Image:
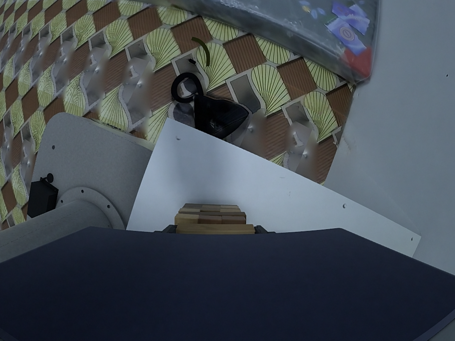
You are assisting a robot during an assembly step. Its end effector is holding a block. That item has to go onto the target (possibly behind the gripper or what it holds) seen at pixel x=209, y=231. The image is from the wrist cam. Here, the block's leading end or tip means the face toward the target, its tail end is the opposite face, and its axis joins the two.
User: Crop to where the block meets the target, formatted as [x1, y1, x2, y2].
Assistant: [160, 180, 290, 310]
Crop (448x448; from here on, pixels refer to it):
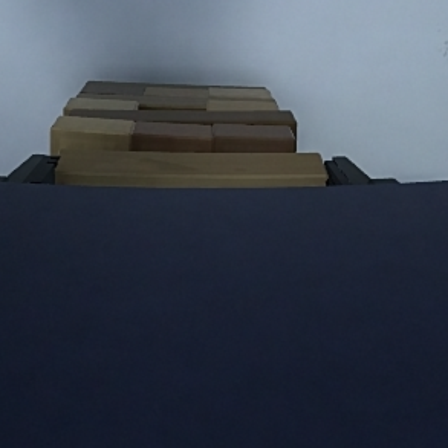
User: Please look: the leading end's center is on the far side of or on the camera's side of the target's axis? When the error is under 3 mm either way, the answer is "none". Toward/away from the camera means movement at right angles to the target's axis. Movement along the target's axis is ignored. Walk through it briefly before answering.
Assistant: Leading end at [189, 189], target at [170, 176]
Gap along the axis ≈ 7.7 mm
Pushed straight on, it lands at [189, 179]
Its miss has a component of 1.6 px away from the camera
Scale that way ≈ 3.46 px/mm
Offset = 1.6 / 3.46 = 0.5 mm
=> none
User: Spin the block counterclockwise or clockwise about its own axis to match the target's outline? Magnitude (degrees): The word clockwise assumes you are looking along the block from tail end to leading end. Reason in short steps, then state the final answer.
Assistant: Across its leading end, its midline runs from [61, 185] to [317, 188]
Matched to the target, that would run from [61, 183] to [317, 191]
So it's rolled about 1° counterclockwise
=> clockwise, 1°
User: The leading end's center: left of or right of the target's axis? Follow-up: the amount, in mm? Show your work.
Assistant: Leading end at [189, 189], target at [170, 176]
Gap along the axis ≈ 7.7 mm
Pushed straight on, it lands at [189, 179]
Its miss has a component of 19.2 px right
Scale that way ≈ 3.74 px/mm
Offset = 19.2 / 3.74 = 5.1 mm
=> right, 5.1 mm
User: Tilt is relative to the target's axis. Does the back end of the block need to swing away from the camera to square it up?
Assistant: No
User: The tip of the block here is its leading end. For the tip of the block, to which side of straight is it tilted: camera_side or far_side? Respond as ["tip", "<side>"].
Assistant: ["tip", "camera_side"]
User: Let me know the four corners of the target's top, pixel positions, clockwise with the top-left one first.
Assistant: [129, 133], [214, 137], [210, 216], [128, 213]
